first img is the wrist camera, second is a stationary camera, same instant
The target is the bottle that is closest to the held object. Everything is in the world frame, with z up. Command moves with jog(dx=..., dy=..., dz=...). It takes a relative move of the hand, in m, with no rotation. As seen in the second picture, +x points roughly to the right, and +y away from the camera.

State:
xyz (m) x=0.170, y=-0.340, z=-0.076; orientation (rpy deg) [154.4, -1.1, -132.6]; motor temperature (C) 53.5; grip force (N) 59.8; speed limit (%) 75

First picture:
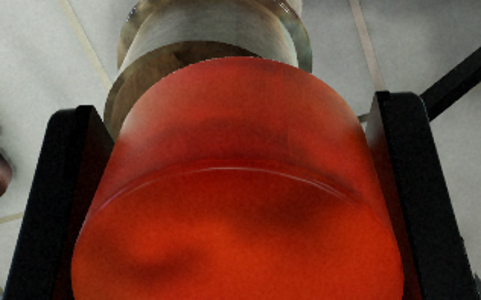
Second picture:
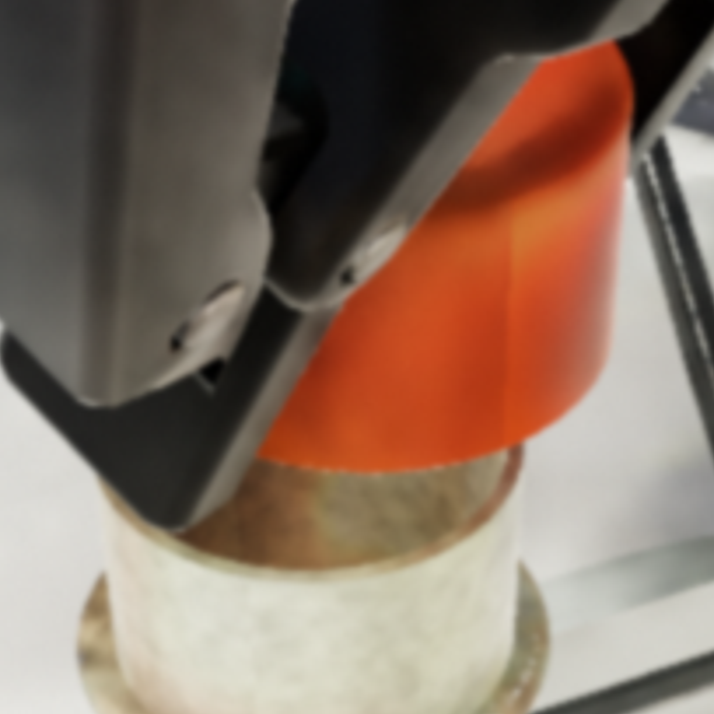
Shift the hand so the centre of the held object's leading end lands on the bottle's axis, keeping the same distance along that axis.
jog(dx=-0.006, dy=-0.005, dz=0.000)
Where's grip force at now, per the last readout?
59.8 N
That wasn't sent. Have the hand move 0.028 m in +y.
jog(dx=0.000, dy=0.028, dz=0.000)
